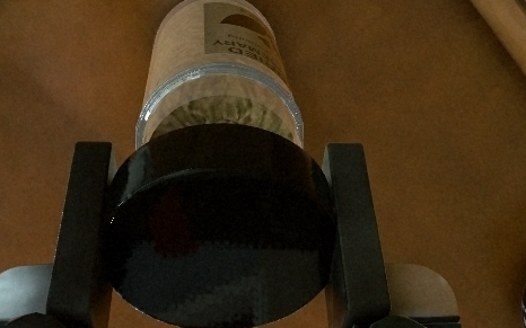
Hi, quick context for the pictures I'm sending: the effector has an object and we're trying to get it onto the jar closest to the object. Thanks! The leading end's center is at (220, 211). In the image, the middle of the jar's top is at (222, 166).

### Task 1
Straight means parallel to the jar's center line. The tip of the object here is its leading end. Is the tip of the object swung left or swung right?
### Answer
It's swung right.
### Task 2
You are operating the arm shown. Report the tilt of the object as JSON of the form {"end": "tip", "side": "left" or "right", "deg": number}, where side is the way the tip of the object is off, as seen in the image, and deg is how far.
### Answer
{"end": "tip", "side": "right", "deg": 2}
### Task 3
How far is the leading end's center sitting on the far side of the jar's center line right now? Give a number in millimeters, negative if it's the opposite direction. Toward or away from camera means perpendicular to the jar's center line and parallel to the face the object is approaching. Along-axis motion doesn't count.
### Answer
-7
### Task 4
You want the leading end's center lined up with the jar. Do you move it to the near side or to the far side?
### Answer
Far side
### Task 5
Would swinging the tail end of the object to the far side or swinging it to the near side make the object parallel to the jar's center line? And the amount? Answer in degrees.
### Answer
13° to the near side
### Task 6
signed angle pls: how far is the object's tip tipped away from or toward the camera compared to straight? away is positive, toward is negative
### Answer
-13°
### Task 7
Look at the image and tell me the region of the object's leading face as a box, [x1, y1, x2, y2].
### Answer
[107, 121, 331, 284]
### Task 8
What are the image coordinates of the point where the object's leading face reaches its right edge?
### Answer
(331, 206)
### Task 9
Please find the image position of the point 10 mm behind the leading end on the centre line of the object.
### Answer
(220, 248)
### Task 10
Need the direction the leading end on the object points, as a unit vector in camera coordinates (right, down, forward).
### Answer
[-0.03, -0.60, 0.80]
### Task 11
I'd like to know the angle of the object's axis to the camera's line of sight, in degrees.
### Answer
44
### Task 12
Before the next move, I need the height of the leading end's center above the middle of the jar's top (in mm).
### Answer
32
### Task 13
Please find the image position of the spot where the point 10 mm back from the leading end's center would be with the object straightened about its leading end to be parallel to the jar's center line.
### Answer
(221, 239)
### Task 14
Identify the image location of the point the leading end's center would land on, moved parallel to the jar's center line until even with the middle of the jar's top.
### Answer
(216, 140)
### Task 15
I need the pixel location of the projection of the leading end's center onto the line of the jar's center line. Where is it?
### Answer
(226, 241)
